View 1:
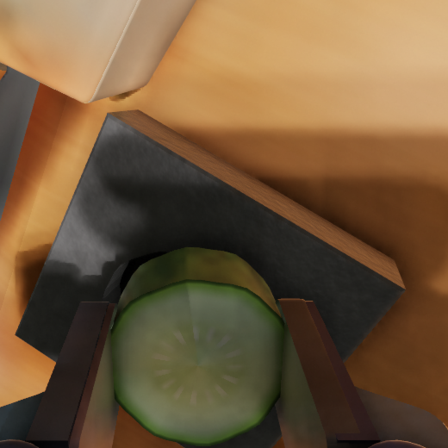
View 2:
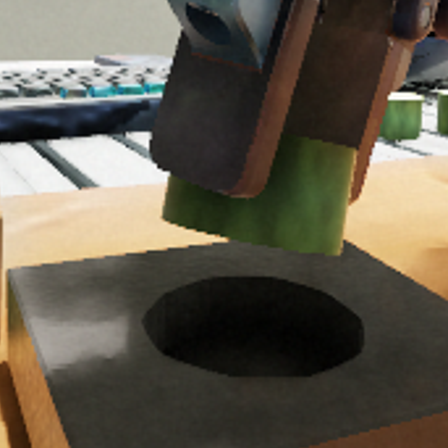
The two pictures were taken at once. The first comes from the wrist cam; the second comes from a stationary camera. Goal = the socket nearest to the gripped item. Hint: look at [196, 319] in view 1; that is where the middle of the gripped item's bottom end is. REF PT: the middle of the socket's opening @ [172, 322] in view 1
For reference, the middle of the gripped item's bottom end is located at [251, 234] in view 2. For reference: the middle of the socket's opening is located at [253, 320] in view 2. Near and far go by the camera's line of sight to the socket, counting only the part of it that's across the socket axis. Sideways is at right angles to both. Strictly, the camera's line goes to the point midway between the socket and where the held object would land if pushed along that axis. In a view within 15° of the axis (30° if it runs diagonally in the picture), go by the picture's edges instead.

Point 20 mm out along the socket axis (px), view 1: [145, 362]
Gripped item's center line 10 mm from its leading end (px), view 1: [197, 341]
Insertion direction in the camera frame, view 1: [0.29, -0.30, 0.91]
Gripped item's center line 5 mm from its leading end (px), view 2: [255, 209]
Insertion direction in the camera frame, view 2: [-0.02, 0.99, 0.14]
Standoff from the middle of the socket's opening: 0.0118 m
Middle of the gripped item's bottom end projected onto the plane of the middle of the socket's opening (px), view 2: [249, 290]
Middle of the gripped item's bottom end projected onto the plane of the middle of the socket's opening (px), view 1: [208, 298]
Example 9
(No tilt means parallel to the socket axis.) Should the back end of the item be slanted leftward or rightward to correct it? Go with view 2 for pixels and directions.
It should be slanted leftward.
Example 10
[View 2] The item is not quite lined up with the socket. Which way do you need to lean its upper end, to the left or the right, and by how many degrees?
To the left, 8°
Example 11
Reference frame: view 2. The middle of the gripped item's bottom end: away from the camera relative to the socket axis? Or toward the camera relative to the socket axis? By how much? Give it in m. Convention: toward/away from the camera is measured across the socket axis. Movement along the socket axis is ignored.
Away, 0.0125 m
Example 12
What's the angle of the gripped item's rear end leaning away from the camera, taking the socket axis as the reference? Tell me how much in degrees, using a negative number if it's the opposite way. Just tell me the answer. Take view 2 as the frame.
14
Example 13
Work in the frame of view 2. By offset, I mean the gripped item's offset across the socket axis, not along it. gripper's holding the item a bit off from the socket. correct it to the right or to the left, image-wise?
to the right
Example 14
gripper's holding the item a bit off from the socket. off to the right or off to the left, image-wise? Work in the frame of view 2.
to the left
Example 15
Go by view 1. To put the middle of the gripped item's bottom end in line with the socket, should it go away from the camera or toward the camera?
Away
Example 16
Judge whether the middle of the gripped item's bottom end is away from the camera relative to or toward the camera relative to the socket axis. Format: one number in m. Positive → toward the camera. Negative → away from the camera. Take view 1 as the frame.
0.0117
